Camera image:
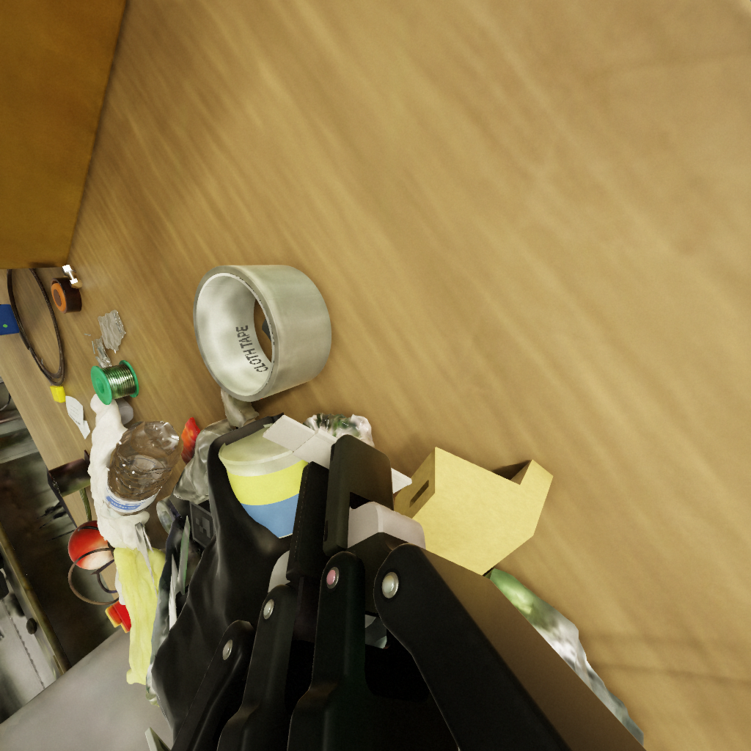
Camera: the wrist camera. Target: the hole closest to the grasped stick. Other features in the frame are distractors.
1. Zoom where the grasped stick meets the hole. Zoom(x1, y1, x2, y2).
zoom(250, 370, 520, 640)
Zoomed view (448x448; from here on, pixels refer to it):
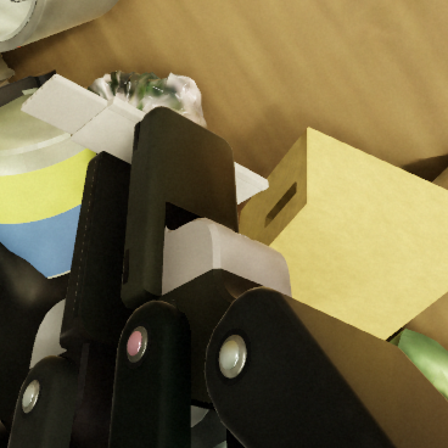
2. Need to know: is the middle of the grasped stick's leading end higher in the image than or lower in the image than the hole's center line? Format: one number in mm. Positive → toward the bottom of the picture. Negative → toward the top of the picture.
1.6
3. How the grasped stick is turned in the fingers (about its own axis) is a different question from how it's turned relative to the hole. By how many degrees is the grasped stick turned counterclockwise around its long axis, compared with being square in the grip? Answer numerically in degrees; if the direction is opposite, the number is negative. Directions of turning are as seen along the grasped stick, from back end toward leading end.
1
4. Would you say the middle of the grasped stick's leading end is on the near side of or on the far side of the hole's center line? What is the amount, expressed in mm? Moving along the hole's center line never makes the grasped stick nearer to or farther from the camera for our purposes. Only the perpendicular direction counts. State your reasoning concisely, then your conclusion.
Leading end at (244, 197), hole at (280, 205)
Gap along the axis ≈ 14.6 mm
Pushed straight in, it lands at (300, 221)
Its miss has a component of 24.6 px to the near side
Scale that way ≈ 1.49 px/mm
Offset = 24.6 / 1.49 = 16.5 mm
Answer: 16.5 mm to the near side
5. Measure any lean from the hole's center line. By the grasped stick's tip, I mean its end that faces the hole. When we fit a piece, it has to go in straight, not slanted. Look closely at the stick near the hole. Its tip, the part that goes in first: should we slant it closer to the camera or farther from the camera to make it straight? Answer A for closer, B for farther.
A
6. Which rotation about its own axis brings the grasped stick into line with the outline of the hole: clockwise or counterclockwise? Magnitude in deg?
2 degrees counterclockwise
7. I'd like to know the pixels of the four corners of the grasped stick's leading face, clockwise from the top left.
(221, 206), (268, 179), (269, 187), (222, 215)
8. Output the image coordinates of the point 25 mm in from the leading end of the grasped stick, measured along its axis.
(162, 155)
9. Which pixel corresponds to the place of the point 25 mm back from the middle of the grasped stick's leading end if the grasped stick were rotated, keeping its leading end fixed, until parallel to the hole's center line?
(146, 154)
